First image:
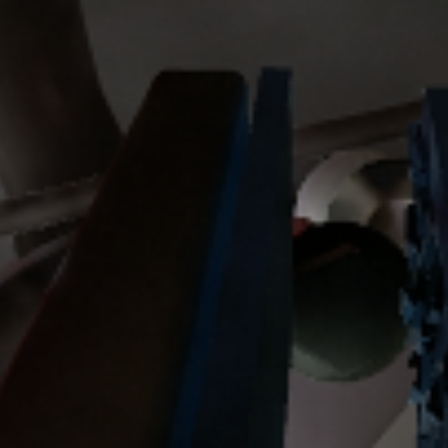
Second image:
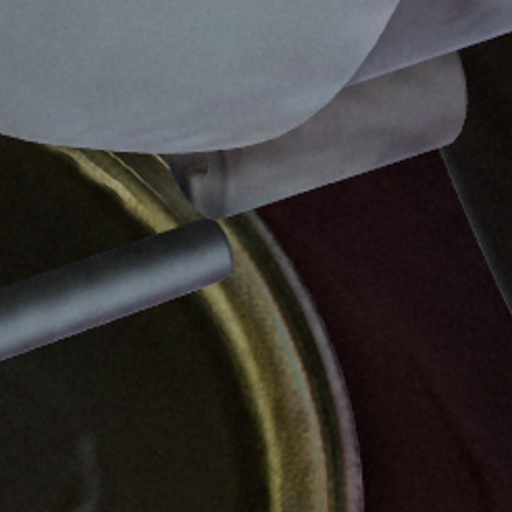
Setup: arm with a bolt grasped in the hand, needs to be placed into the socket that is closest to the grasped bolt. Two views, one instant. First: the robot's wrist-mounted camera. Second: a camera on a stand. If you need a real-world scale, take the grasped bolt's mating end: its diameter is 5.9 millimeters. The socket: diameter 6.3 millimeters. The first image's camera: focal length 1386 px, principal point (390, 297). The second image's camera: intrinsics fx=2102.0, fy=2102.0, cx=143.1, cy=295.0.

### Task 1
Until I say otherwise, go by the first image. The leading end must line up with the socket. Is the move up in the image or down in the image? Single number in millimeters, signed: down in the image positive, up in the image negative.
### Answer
-1.0
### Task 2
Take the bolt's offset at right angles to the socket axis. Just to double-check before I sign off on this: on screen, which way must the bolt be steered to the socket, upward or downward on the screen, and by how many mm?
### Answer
Upward, 1.0 mm
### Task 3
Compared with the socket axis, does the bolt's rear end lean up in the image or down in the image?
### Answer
down
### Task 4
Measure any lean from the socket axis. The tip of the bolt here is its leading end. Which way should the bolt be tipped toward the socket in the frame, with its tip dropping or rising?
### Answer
dropping
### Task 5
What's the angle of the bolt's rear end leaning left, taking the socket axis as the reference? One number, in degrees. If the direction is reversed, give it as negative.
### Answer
0.6
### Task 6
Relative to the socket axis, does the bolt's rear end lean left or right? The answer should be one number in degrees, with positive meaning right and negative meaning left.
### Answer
-0.6
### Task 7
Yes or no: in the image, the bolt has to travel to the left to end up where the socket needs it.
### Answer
No
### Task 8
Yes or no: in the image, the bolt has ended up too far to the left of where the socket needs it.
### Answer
Yes
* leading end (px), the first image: (296, 246)
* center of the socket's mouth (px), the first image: (399, 232)
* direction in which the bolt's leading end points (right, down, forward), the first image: [-0.16, -0.16, 0.97]
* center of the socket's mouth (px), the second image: (188, 144)
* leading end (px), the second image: (220, 246)
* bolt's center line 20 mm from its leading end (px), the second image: (22, 316)
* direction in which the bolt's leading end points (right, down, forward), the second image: [0.88, -0.31, 0.36]
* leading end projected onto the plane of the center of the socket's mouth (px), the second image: (238, 240)
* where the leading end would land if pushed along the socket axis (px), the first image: (294, 244)
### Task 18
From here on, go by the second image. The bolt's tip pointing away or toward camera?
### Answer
away
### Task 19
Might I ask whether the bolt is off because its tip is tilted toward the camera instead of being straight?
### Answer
No
